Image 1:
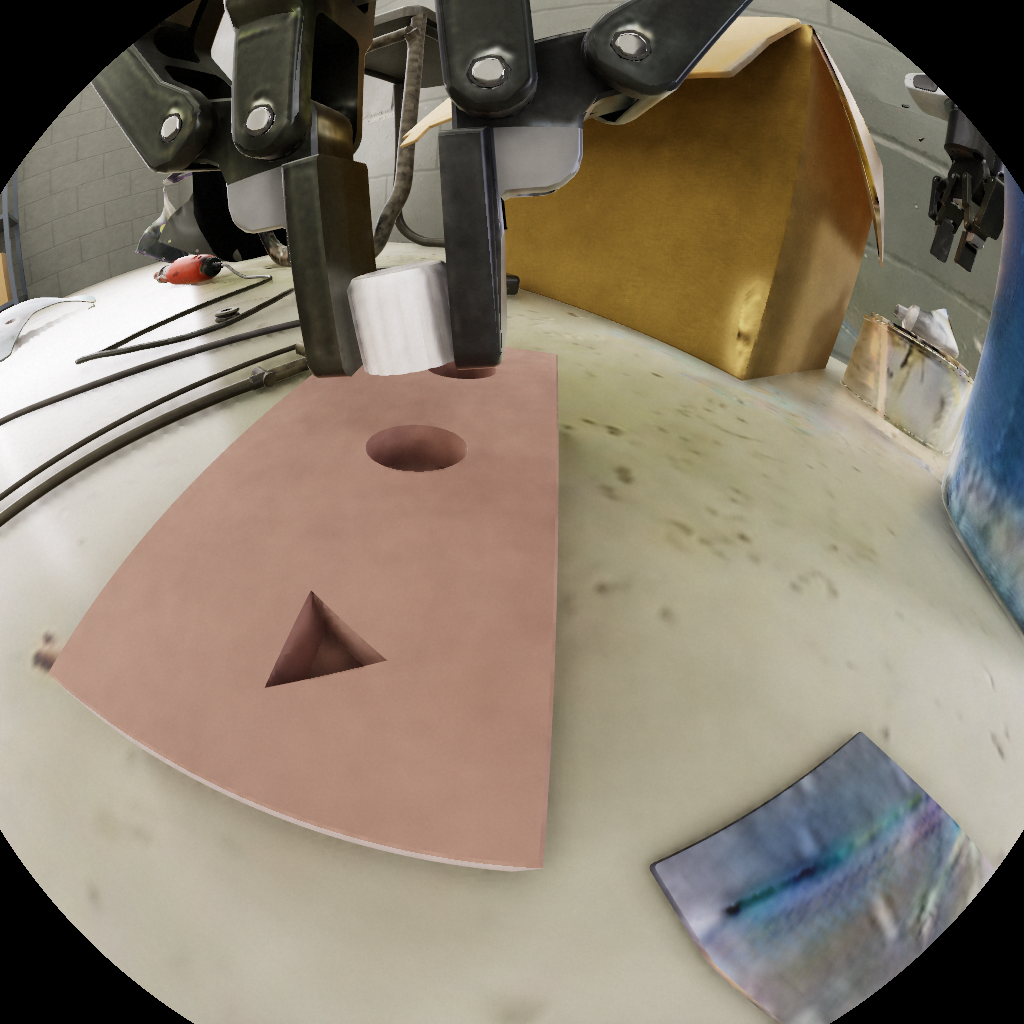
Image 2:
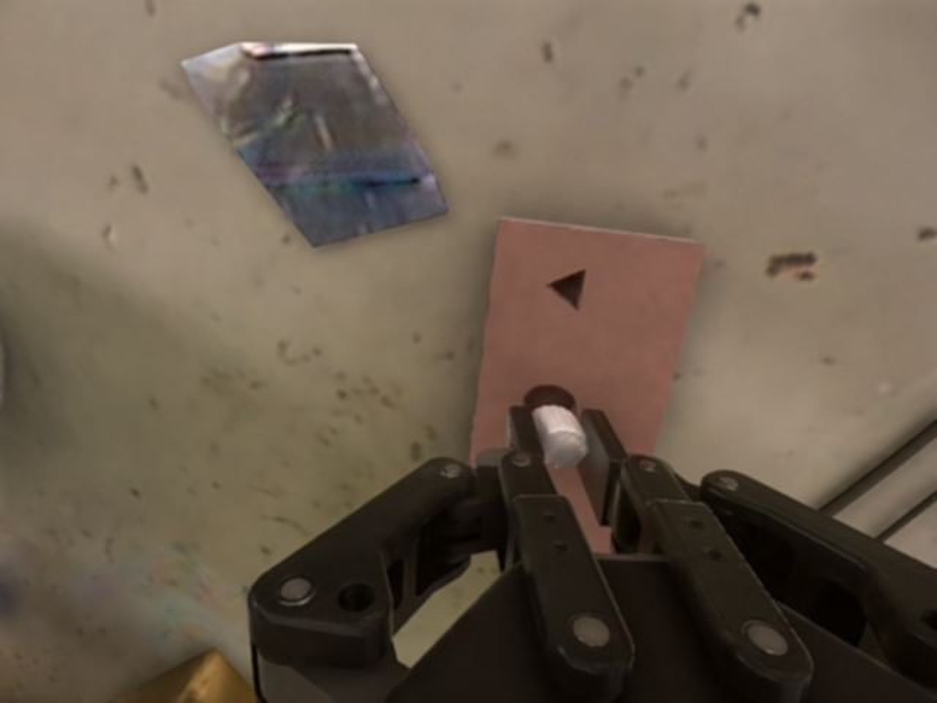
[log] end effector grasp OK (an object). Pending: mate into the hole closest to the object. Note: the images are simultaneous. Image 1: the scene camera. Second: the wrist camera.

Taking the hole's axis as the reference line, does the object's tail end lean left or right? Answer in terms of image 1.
Left

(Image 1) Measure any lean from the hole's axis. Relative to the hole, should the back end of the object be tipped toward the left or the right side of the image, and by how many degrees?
Toward the right side, 11.8 degrees
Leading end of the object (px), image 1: (415, 357)
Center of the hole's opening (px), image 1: (416, 446)
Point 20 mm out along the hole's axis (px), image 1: (415, 348)
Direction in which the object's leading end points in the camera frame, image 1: [0.10, 0.76, 0.64]
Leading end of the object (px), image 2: (550, 426)
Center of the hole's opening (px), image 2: (549, 406)
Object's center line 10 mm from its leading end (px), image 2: (557, 439)
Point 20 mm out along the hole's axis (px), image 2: (550, 429)
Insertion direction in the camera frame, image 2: [0.13, -0.29, 0.95]
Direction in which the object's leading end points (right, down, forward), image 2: [-0.08, -0.29, 0.95]
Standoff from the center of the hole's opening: 18.4 mm
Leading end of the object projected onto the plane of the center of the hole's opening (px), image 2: (549, 405)
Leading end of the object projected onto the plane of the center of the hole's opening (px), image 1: (416, 446)

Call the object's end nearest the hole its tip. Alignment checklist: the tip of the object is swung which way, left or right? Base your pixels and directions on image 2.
left
